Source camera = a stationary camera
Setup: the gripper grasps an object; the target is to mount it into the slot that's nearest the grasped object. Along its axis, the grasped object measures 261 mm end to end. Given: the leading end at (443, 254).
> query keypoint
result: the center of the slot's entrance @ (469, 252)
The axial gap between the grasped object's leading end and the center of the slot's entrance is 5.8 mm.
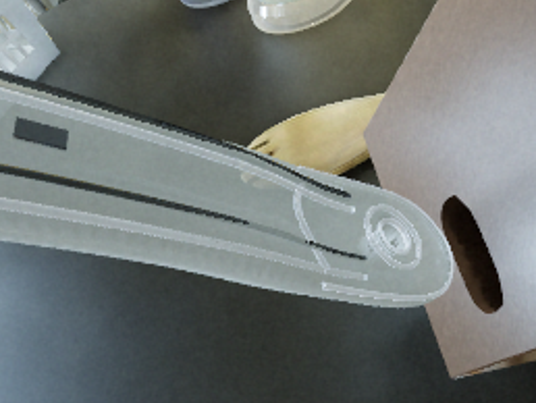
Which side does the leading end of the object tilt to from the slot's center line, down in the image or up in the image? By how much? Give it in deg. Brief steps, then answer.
Leading end at (443, 254)
50 mm back along its center line: (183, 205)
If it were straight, that would be at (171, 271)
The difference has a component of 60.1 px up in the image
At about 7.5 px/mm, that's 60.1 / 7.5 = 8.0 mm
Its rear end leans asin(8.0 / 50) = 9° that way, so its leading end points down in the image
Final answer: down, 9°

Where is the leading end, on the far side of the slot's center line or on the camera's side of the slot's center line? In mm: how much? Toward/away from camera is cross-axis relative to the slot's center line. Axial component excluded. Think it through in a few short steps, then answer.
Leading end at (443, 254), slot at (469, 252)
Gap along the axis ≈ 5.8 mm
Pushed straight in, it lands at (466, 252)
Its miss has a component of 3.6 px away from the camera
Scale that way ≈ 3.76 px/mm
Offset = 3.6 / 3.76 = 1.0 mm
Final answer: far side, 1.0 mm

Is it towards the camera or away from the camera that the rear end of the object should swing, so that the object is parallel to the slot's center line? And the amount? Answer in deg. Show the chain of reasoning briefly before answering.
If it were straight, the object would be seen about 49° from end-on
It's seen about 38° from end-on
Its rear end leans 49 - 38 = 11° towards the camera, so its leading end points away from the camera
Final answer: away, 11°
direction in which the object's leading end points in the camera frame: [0.82, 0.09, 0.56]
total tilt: 14°
